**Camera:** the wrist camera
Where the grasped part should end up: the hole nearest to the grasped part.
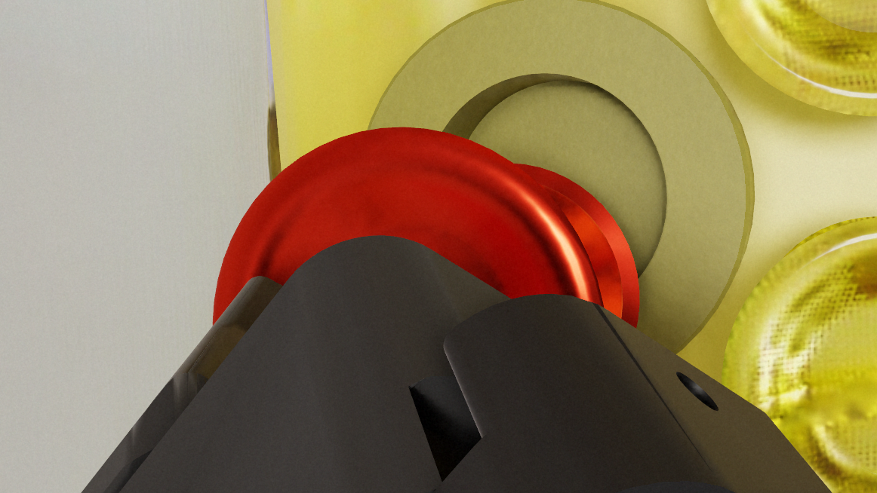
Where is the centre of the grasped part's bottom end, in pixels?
(508, 295)

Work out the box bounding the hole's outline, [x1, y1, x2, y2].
[425, 73, 666, 321]

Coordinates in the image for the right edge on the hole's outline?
(667, 200)

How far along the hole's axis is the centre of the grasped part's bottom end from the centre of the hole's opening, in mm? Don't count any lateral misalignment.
Unclear when looking along the axis: roughly 11 to 39 mm. A side view would settle it.

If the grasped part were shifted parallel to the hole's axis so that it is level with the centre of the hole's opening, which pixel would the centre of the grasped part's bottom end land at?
(534, 282)

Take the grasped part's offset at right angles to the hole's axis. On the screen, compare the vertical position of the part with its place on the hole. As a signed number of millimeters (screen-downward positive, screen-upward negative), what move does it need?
-23 mm

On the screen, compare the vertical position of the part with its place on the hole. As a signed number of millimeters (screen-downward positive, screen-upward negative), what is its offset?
+23 mm
